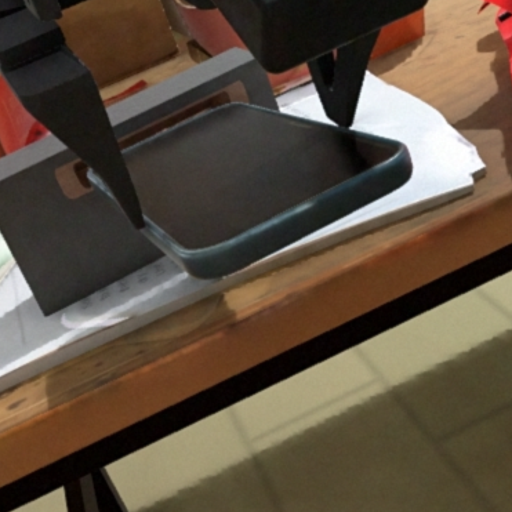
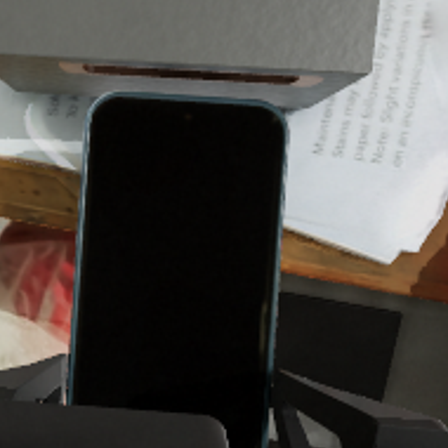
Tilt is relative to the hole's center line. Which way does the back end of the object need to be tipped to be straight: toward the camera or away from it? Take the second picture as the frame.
The back end needs to be tipped away from the camera.
